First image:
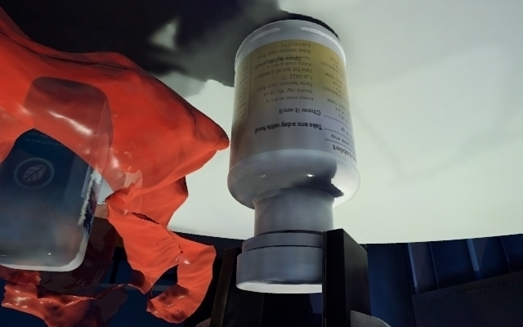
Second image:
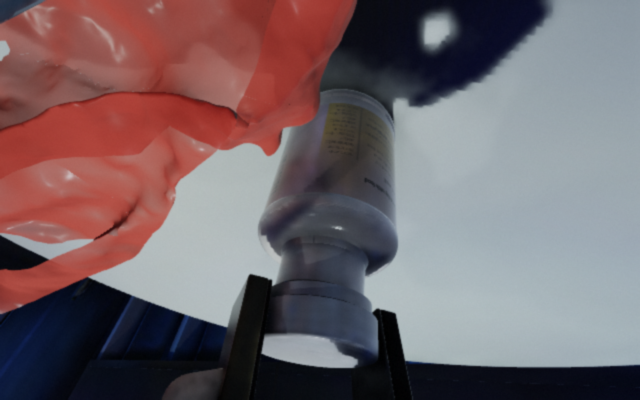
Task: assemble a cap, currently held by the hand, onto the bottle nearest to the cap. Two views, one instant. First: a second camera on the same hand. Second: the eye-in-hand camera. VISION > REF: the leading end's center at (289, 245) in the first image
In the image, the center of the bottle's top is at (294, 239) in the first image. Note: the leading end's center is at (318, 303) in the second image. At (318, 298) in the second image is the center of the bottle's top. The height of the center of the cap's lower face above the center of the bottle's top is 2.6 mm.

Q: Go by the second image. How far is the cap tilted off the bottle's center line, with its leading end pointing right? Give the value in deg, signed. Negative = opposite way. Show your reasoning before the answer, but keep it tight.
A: Leading end at (318, 303)
10 mm back along its center line: (314, 334)
If it were straight, that would be at (313, 334)
The difference has a component of 1.0 px right
At about 3.14 px/mm, that's 1.0 / 3.14 = 0.3 mm
Its tail end leans asin(0.3 / 10) = 2° that way, so its leading end points left
So: -2
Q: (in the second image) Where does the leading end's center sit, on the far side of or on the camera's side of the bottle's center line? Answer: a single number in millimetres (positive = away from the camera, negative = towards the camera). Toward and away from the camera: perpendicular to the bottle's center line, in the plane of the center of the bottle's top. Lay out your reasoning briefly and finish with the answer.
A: The second image: leading end at (318, 303), bottle at (318, 298)
The first image: leading end at (289, 245), bottle at (294, 239)
Let g be the gap along the axis, d the offset away from the second image's camera, and s the offset to the right in the second image
s ≈ 0.2 mm
In the second image it looks 1.5 mm out along the axis: 0.94 g + 0.33 d = 1.5
In the first image it looks -2.0 mm across the axis (right is positive): 0.79 d + 0.62 s = -2.0
Solving: g = 2.5 mm, d = -2.7 mm
So: -2.7
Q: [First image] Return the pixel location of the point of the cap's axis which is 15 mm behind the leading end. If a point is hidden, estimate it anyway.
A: (290, 286)
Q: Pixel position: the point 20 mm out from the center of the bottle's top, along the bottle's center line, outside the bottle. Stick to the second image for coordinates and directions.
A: (308, 362)
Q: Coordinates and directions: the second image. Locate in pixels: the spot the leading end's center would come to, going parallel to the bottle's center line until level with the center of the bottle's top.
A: (319, 296)
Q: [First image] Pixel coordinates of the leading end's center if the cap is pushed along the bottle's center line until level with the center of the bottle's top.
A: (288, 238)
